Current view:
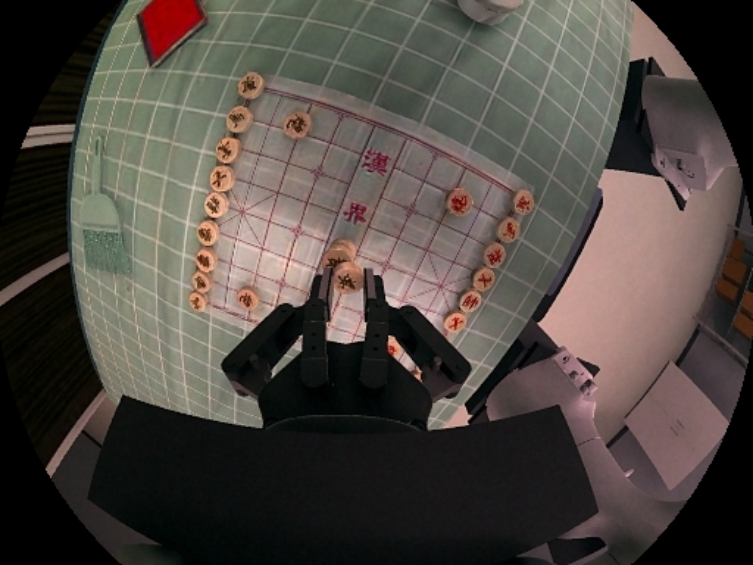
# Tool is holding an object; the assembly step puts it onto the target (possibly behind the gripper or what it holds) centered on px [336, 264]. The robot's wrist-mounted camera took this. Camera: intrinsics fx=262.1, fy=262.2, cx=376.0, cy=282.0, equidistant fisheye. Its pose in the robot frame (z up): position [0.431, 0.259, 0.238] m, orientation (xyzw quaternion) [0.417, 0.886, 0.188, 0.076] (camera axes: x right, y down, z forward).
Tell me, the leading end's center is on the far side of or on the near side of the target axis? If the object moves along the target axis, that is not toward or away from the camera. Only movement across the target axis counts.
far side

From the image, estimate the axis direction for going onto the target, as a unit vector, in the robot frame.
[0.00, 0.00, -1.00]

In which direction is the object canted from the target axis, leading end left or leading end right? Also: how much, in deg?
Can't tell exactly from this view: somewhere between 25° left and 3° right. A closer look or another angle would help.

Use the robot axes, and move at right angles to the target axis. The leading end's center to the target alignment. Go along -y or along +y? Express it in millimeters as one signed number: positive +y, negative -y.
-12

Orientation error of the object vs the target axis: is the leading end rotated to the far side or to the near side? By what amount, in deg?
Unclear from this view: probably between 17° to the near side and 12° to the far side. A closer look or another angle would help.

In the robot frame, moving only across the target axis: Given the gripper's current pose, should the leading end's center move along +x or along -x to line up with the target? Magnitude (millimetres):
1 mm +x

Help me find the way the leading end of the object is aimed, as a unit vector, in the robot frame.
[-0.15, -0.18, -0.97]
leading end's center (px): (348, 274)
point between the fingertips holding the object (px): (348, 283)
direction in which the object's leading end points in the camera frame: [-0.06, -0.60, 0.80]
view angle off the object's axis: 35°
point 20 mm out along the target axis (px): (333, 273)
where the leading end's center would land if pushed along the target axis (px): (349, 271)
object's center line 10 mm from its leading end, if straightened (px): (347, 279)
